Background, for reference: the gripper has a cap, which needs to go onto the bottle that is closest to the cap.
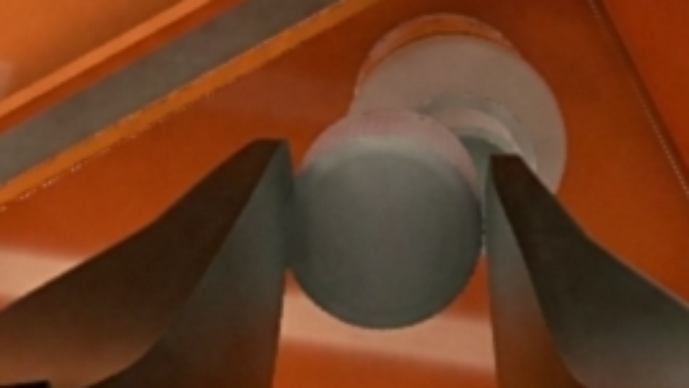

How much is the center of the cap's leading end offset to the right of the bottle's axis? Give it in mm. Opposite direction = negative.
-12.9
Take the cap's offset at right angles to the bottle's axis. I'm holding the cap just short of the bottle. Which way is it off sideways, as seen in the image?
Left.
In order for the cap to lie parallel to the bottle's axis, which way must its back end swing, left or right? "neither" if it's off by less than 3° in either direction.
neither
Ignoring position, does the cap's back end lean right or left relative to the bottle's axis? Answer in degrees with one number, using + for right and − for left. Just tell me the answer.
-1
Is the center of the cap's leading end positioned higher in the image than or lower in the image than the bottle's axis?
Higher
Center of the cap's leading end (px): (387, 199)
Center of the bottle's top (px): (465, 193)
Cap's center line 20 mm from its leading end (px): (381, 235)
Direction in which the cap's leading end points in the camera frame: [0.03, -0.13, 0.99]
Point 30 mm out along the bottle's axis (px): (477, 244)
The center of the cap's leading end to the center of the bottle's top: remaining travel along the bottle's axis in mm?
Can't tell exactly when looking along the axis: about 2 to 22 mm. A side view would help.
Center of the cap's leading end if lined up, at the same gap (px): (472, 222)
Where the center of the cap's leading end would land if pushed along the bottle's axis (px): (388, 171)
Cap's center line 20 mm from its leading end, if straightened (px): (385, 236)
